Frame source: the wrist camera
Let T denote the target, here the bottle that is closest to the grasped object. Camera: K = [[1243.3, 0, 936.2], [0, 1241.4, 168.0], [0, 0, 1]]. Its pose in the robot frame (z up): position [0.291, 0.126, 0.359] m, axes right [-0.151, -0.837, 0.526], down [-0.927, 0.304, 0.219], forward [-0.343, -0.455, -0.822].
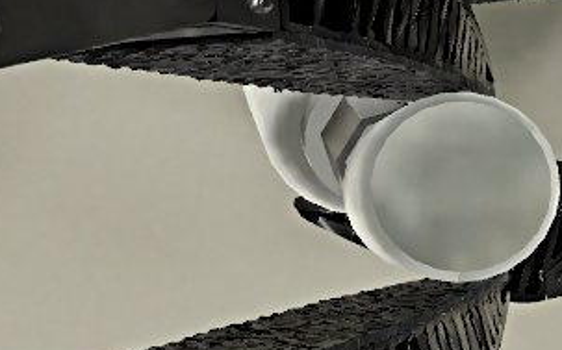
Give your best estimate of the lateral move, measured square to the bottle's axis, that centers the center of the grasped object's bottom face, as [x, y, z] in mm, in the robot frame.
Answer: [-2.8, 0.9, 0.0]

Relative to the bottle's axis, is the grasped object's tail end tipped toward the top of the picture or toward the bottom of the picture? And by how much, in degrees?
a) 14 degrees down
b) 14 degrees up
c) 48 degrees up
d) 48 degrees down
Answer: b

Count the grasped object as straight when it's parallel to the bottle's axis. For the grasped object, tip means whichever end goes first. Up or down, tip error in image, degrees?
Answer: Down 14°

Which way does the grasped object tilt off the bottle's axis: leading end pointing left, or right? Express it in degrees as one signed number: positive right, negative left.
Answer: 1

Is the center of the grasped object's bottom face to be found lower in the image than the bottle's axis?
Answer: No

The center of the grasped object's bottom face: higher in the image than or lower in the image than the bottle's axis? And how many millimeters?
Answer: 2.9 mm higher

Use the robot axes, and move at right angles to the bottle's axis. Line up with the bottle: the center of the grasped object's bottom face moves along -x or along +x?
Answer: -x

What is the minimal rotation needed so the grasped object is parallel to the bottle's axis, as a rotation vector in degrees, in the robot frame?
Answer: [-2, -14, 0]

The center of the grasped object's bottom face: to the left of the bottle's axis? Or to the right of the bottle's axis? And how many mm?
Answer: 0.4 mm right

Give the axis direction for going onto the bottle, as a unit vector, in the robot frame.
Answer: [0.00, 0.00, -1.00]
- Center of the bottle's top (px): [403, 165]
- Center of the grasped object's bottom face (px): [436, 188]
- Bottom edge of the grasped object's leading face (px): [448, 272]
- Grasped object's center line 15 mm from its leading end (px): [451, 187]
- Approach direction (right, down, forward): [-0.53, -0.22, 0.82]
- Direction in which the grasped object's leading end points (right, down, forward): [-0.50, 0.02, 0.87]
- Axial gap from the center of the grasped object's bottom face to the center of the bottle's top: 30.0 mm
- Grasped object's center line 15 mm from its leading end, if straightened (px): [456, 211]
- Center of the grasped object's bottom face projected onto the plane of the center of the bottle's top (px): [403, 149]
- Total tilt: 14 degrees
